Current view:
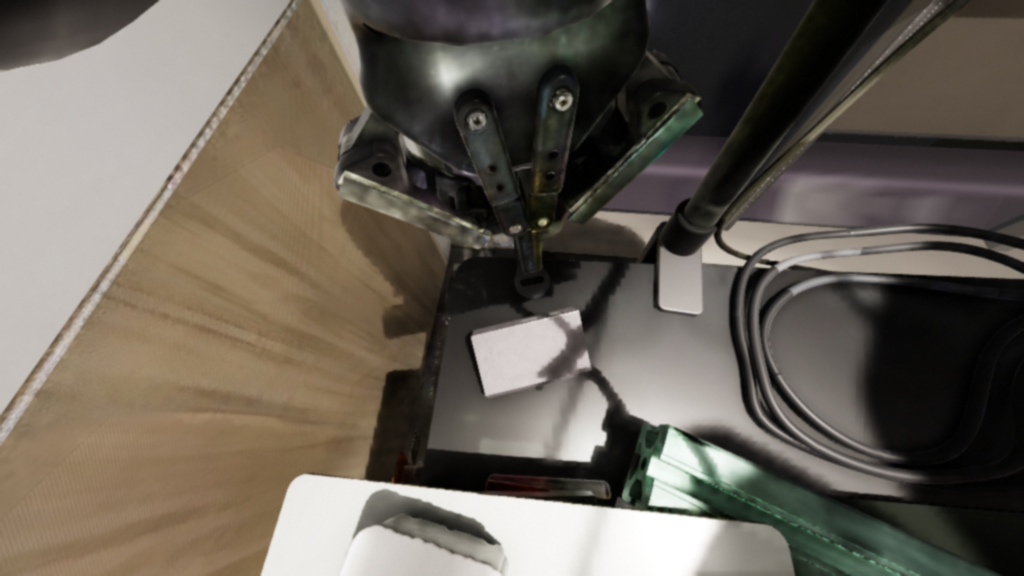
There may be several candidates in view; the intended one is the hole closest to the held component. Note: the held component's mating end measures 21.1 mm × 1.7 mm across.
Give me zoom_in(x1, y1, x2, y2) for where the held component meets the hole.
zoom_in(500, 260, 600, 360)
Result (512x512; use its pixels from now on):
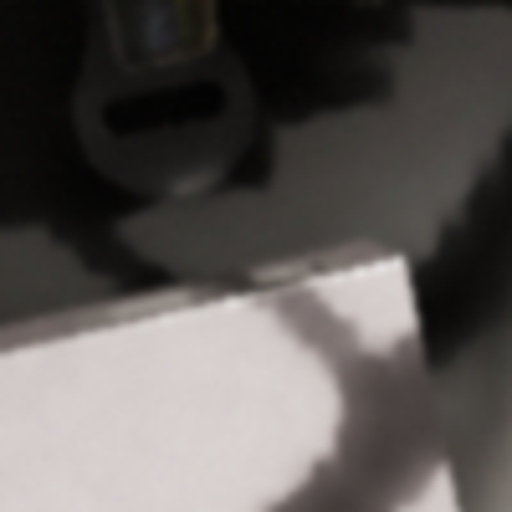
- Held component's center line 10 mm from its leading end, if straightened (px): (163, 114)
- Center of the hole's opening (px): (209, 290)

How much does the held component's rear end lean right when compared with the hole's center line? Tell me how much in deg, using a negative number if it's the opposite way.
1

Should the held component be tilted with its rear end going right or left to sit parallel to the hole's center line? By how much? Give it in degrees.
Left, 1°
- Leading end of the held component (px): (182, 196)
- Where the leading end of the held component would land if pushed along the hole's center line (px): (203, 288)

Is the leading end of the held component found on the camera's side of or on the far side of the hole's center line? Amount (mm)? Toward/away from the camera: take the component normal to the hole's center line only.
Hard to tell from this view: somewhere between 3.0 mm to the camera's side and 10.0 mm to the far side. I'd look again from closer, or from another side.

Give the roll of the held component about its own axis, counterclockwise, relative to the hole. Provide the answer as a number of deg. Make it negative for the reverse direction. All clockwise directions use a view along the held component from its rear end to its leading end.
-8

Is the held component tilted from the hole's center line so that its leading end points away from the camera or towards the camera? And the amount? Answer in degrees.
Away, 1°
